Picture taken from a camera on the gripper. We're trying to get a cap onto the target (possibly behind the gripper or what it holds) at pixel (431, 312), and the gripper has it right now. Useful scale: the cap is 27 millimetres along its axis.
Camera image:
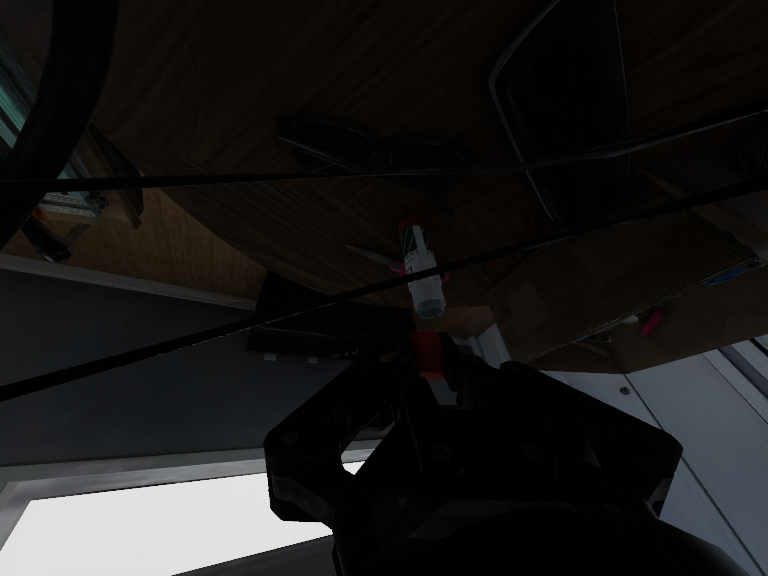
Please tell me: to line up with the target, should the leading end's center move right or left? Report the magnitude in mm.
10 mm right

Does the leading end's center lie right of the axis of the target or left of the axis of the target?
left

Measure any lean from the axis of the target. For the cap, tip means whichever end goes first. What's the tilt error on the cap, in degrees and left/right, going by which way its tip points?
4° right

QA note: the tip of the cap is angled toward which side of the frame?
Right
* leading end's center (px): [421, 338]
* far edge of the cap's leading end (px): [423, 345]
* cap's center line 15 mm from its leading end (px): [424, 359]
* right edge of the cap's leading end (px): [440, 336]
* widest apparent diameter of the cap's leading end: 37 px
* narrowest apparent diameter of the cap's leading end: 15 px
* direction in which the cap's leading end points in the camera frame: [0.00, -0.81, 0.59]
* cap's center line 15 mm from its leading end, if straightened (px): [425, 359]
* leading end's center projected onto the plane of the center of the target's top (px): [417, 316]
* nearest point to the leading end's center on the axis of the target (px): [436, 335]
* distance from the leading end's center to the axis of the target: 11 mm
